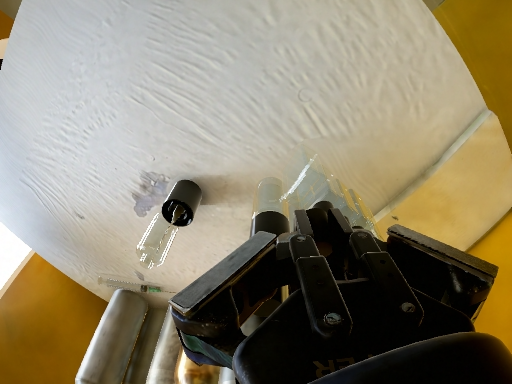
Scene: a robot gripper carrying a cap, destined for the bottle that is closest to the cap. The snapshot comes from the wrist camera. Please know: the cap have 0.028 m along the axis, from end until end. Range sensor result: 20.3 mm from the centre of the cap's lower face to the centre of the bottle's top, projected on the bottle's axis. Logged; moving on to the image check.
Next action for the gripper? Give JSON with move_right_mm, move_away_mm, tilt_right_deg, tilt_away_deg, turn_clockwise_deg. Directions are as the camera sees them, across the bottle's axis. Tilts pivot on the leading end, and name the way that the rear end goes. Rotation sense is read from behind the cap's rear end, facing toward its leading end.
{"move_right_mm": -2.0, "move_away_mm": -3.7, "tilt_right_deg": 1, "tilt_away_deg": -12, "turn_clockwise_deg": 0}
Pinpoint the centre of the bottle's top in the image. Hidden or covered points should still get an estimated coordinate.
(306, 197)
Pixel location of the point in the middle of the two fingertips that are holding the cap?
(315, 222)
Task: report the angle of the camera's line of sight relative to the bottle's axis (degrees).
33°
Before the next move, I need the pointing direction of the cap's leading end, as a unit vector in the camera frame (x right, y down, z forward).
[0.01, -0.68, 0.73]
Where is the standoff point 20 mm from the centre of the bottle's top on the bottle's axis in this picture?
(309, 213)
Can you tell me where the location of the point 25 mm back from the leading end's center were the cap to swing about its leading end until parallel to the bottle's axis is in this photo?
(318, 242)
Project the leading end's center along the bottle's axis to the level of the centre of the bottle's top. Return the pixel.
(309, 201)
